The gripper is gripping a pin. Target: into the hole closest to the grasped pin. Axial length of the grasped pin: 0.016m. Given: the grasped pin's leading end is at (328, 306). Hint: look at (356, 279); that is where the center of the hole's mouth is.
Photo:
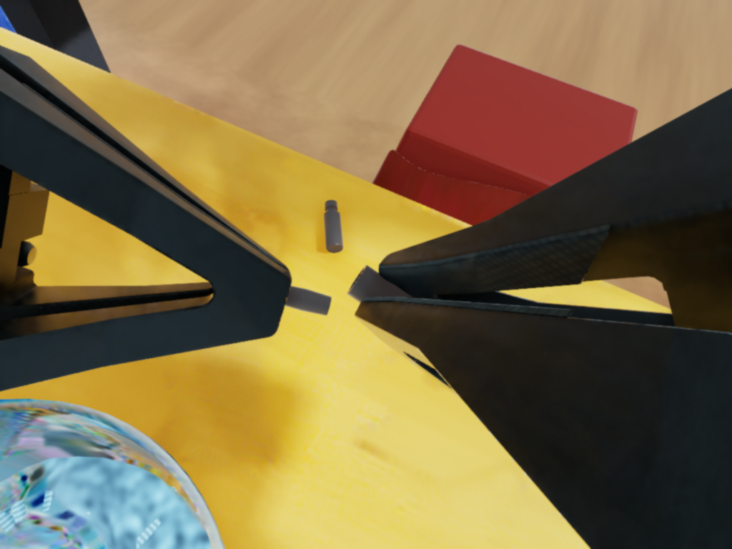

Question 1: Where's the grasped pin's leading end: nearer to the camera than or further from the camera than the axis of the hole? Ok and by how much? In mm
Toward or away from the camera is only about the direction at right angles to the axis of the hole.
Hard to tell from this view: probably between 10.0 mm nearer and 3.0 mm further. I'd look again from closer, or from another side.
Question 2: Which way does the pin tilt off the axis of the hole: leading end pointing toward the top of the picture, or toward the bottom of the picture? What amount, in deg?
Up, 19 deg
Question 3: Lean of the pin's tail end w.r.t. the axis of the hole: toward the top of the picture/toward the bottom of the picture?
Down
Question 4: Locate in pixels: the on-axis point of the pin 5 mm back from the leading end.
(308, 300)
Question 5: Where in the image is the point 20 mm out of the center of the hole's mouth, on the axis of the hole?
(286, 232)
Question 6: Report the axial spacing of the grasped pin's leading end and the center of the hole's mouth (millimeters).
2.1 mm
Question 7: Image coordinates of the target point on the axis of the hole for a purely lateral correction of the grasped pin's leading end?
(349, 274)
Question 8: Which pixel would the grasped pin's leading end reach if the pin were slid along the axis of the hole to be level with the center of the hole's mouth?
(336, 311)
